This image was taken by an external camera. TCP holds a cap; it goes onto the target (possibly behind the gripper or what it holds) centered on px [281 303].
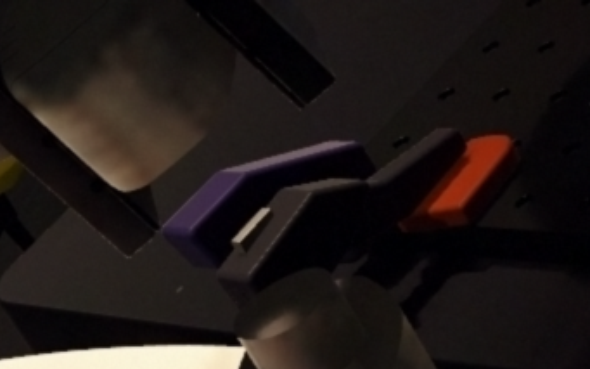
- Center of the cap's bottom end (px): (160, 88)
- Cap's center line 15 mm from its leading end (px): (95, 27)
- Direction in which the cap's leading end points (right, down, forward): [0.67, 0.57, 0.47]
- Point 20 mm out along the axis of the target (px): (219, 206)
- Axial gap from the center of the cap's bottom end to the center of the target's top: 42 mm
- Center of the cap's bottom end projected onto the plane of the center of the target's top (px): (293, 295)
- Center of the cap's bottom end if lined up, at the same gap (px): (148, 96)
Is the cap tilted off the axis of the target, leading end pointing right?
Yes
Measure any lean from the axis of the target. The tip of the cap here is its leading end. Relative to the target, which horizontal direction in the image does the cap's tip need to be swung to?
Left
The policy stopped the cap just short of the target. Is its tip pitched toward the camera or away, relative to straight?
Its tip is pitched away from the camera.
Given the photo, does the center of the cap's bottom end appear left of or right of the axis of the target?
Right
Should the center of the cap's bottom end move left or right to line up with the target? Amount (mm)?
2 mm left
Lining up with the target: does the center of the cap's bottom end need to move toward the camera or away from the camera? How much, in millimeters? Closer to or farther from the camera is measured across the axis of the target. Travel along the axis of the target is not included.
0 mm
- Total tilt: 13.9°
